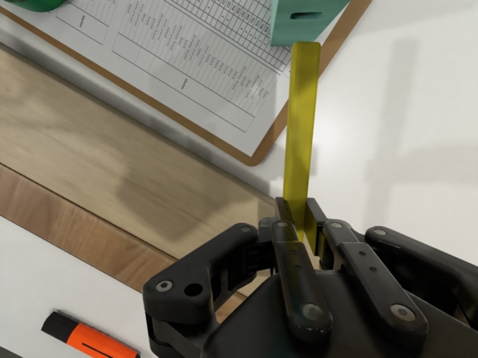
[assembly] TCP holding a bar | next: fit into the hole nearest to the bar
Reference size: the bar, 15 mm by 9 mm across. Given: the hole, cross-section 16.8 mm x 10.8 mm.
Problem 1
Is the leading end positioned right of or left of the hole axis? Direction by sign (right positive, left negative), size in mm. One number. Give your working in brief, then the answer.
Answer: Leading end at (306, 42), hole at (306, 15)
Gap along the axis ≈ 12.3 mm
Pushed straight in, it lands at (308, 16)
Its miss has a component of 1.9 px right
Scale that way ≈ 1.96 px/mm
Offset = 1.9 / 1.96 = 1.0 mm
Final answer: 1.0
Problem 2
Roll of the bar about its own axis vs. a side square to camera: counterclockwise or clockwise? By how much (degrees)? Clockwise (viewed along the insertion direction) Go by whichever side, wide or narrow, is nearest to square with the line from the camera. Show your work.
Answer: Across its leading end, its midline runs from (293, 42) to (319, 43)
Square to the camera, that would run from (293, 43) to (320, 41)
So it's rolled about 22° clockwise
Final answer: 22° clockwise
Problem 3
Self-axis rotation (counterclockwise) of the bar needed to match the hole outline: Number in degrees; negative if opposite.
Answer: 13
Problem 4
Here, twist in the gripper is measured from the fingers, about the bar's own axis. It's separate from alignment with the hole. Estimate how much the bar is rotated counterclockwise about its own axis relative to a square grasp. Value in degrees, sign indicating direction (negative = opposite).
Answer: -12
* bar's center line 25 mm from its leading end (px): (302, 90)
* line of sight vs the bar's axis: 78°
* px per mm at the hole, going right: 2.0
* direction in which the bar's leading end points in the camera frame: [0.00, -0.96, -0.29]
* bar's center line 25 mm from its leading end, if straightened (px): (303, 90)
